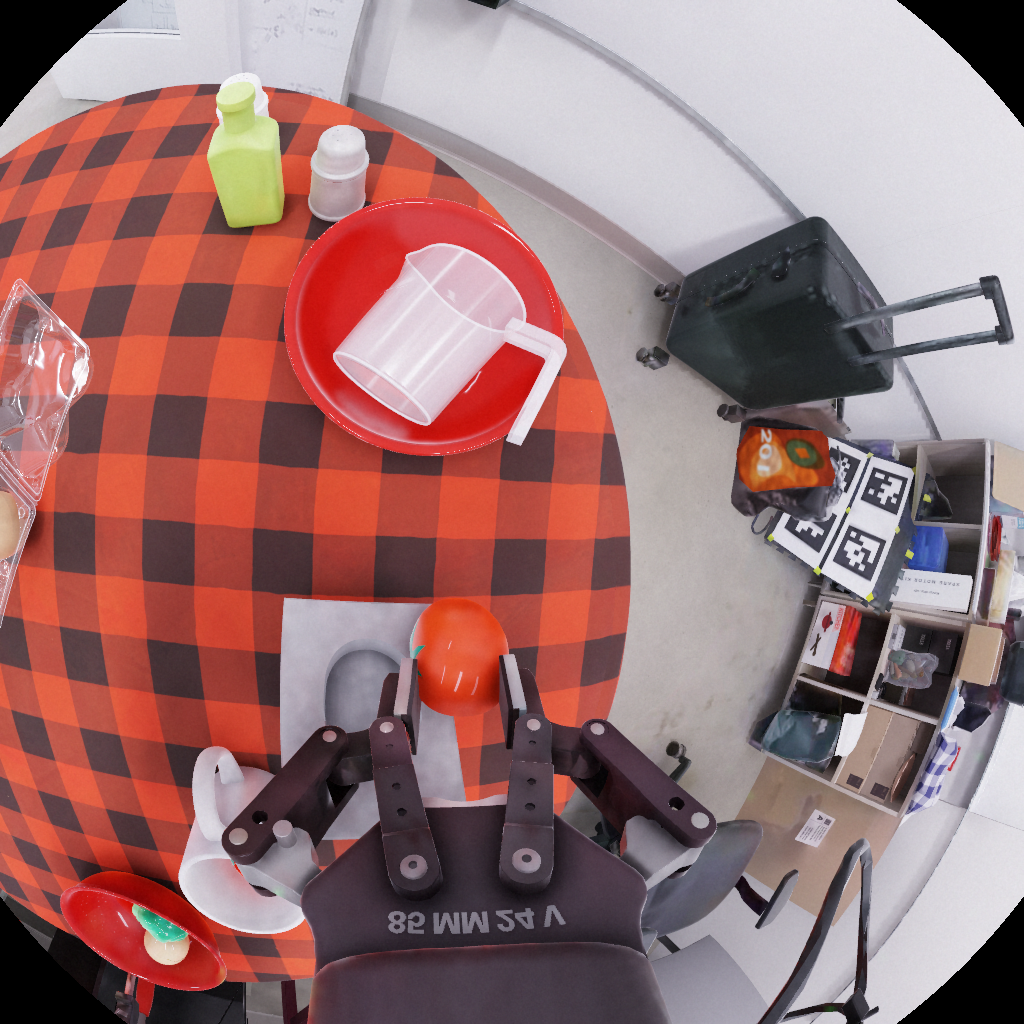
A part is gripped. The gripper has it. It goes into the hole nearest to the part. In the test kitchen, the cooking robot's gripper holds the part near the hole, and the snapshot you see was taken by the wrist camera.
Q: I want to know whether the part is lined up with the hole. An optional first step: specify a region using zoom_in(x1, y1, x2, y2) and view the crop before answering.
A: zoom_in(240, 450, 600, 810)
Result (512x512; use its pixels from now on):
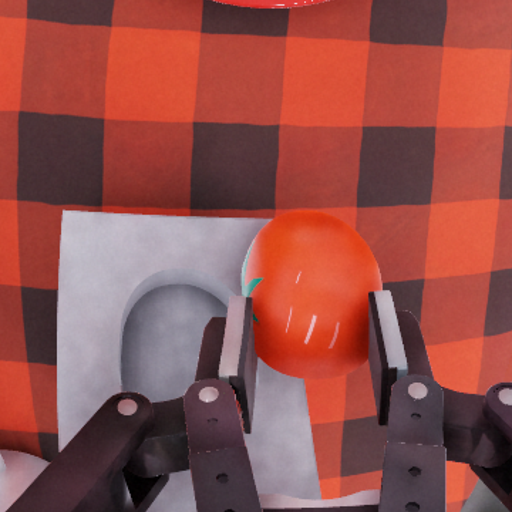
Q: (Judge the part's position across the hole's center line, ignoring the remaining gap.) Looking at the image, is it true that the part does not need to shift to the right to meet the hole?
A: Yes
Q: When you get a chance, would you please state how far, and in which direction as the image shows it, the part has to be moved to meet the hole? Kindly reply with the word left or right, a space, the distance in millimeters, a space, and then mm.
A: left 35 mm
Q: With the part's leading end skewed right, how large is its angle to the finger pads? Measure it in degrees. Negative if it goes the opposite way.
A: -10
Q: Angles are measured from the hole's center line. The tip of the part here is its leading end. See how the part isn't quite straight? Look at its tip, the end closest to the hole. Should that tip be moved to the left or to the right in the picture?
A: Left
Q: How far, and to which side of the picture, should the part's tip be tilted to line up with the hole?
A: 5° to the left
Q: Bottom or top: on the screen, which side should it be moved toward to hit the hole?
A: bottom
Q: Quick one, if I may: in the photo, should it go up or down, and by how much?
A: Down, 19 mm
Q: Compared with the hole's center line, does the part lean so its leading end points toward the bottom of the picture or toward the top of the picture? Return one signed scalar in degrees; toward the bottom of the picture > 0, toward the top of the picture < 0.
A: +21
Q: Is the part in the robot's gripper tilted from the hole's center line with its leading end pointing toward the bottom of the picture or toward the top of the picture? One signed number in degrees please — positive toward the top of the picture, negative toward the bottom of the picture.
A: -21
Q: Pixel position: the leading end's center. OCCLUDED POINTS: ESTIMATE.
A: (309, 301)
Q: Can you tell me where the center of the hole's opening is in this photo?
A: (188, 355)
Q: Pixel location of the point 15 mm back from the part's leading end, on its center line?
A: (317, 271)
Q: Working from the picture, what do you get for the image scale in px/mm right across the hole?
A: 3.0
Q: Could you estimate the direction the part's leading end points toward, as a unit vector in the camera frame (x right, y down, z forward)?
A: [-0.24, 0.84, 0.49]
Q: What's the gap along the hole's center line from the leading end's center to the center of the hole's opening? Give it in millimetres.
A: Hard to tell from nearly end-on: probably 16 to 38 mm. A look from the side would help.
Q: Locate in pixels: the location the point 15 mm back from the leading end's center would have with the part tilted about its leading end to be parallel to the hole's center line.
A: (321, 287)
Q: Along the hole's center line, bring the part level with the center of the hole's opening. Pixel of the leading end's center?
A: (295, 317)
